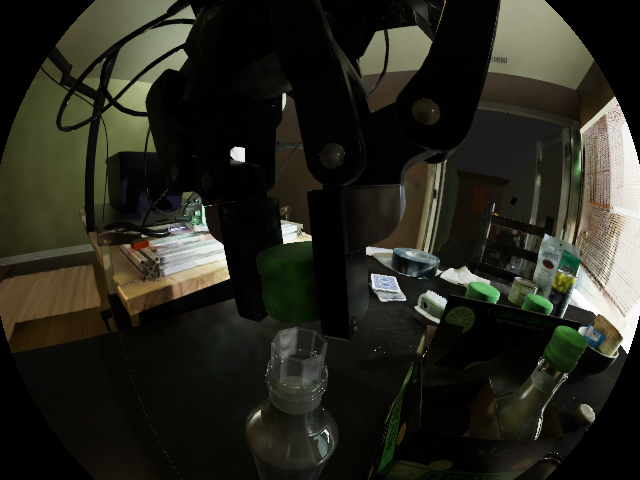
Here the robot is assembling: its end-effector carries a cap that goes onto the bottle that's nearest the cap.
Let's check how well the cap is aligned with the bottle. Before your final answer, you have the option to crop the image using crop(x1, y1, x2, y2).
crop(210, 210, 380, 380)
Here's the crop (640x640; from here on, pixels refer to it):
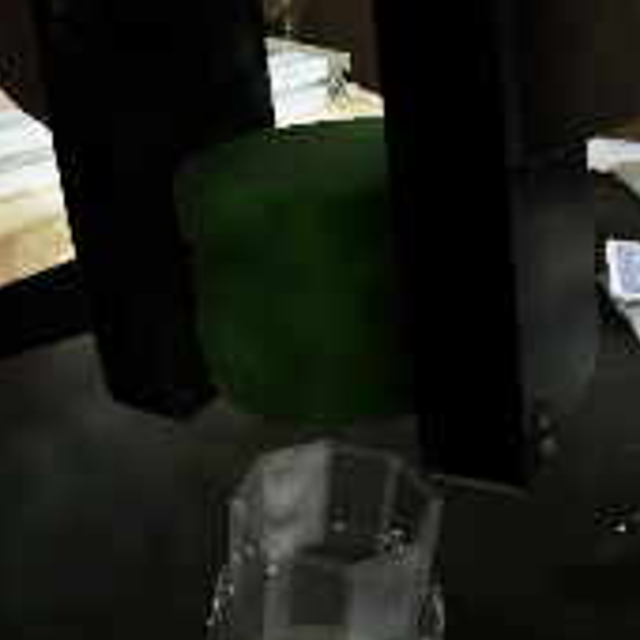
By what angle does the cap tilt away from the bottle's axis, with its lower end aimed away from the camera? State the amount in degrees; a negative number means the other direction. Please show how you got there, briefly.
If it were straight, the cap would be seen about 60° from end-on
It's seen about 63° from end-on
Its back end leans 63 - 60 = 3° away from the camera, so its lower end points toward the camera
=> -3
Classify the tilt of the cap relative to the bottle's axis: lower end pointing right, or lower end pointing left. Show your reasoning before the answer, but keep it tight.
Lower end at (355, 348)
10 mm back along its center line: (342, 238)
If it were straight, that would be at (367, 240)
The difference has a component of 24.8 px left
At about 12.45 px/mm, that's 24.8 / 12.45 = 2.0 mm
Its back end leans asin(2.0 / 10) = 12° that way, so its lower end points right
=> right
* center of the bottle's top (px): (338, 501)
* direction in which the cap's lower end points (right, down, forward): [0.08, 0.98, 0.20]
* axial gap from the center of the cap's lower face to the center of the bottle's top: 17.4 mm
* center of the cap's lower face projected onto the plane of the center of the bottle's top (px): (340, 503)
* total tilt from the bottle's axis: 12°
